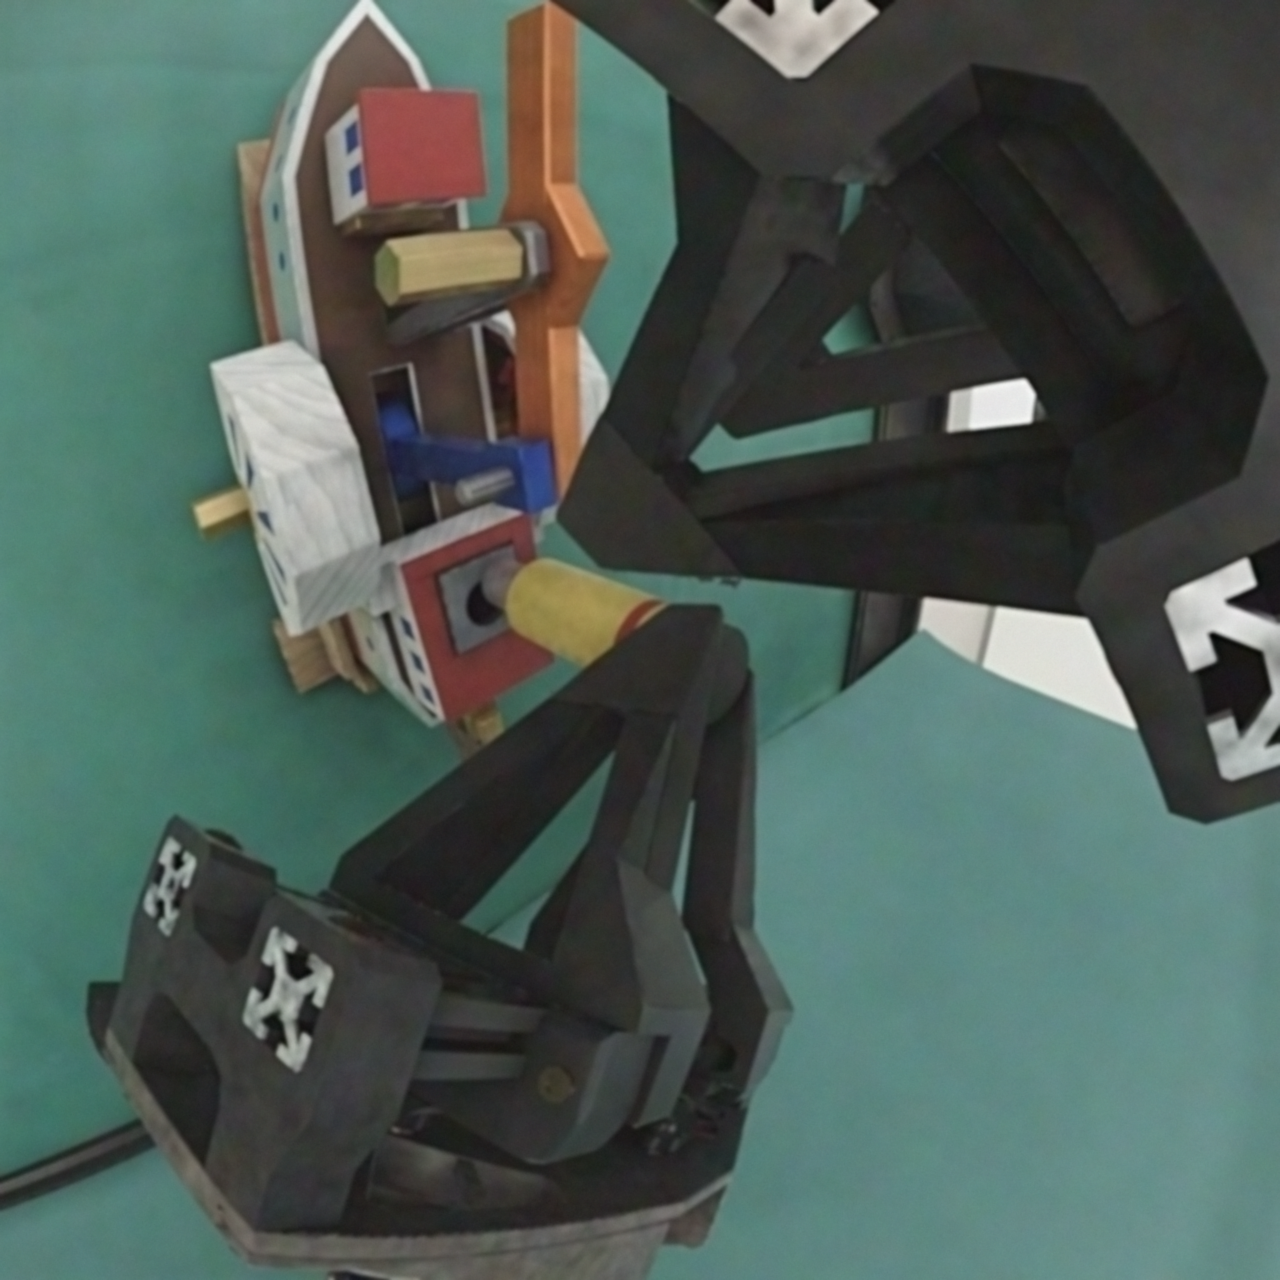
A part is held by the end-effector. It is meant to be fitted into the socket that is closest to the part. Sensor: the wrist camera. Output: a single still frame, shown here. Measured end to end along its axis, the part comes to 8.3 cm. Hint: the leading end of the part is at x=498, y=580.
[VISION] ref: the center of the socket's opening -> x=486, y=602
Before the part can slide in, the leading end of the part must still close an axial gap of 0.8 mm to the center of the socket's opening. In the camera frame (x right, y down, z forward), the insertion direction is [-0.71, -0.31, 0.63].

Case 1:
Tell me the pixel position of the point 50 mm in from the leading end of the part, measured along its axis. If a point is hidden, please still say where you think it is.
x=611, y=629

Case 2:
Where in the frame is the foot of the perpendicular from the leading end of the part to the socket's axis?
x=488, y=603

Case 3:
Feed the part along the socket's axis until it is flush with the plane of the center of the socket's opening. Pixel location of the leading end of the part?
x=496, y=579

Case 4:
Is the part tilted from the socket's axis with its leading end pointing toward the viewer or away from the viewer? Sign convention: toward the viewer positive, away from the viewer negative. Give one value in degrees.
-1

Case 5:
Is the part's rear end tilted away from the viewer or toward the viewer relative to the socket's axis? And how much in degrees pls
toward, 1°
